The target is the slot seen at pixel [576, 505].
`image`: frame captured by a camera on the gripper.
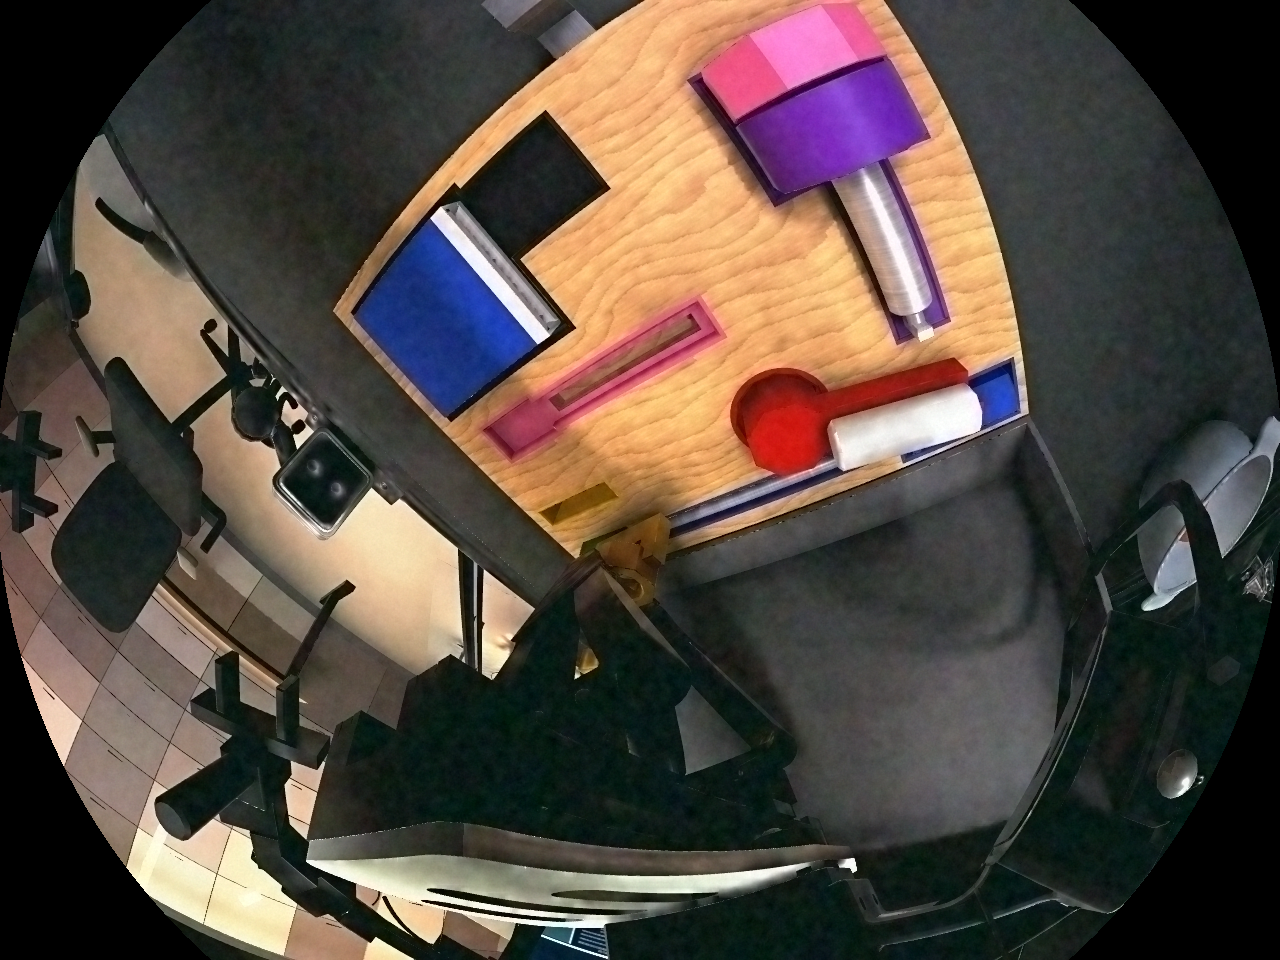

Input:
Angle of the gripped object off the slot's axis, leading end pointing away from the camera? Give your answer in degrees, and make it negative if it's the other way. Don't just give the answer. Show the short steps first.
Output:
Leading end at [632, 533]
20 mm back along its center line: [623, 571]
If it were straight, that would be at [623, 572]
The difference has a component of 0.3 px nearer to the camera
At about 1.54 px/mm, that's 0.3 / 1.54 = 0.2 mm
Its tail end leans asin(0.2 / 20) = 1° that way, so its leading end points further from the camera
Answer: 1
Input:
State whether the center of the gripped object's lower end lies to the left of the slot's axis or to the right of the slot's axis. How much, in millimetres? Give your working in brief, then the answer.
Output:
Leading end at [632, 533], slot at [576, 505]
Gap along the axis ≈ 9.9 mm
Pushed straight in, it lands at [636, 516]
Its miss has a component of 60.2 px to the right
Scale that way ≈ 2.34 px/mm
Offset = 60.2 / 2.34 = 25.7 mm
Answer: 25.7 mm right
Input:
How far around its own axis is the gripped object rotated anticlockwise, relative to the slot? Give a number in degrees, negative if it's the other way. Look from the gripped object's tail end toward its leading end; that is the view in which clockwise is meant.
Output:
6
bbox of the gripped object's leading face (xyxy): [596, 511, 672, 552]
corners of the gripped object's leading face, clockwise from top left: [596, 543], [660, 511], [672, 522], [607, 552]
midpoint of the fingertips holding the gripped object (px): [617, 579]
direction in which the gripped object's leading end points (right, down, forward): [0.17, -0.64, 0.75]
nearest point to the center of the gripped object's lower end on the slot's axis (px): [570, 522]
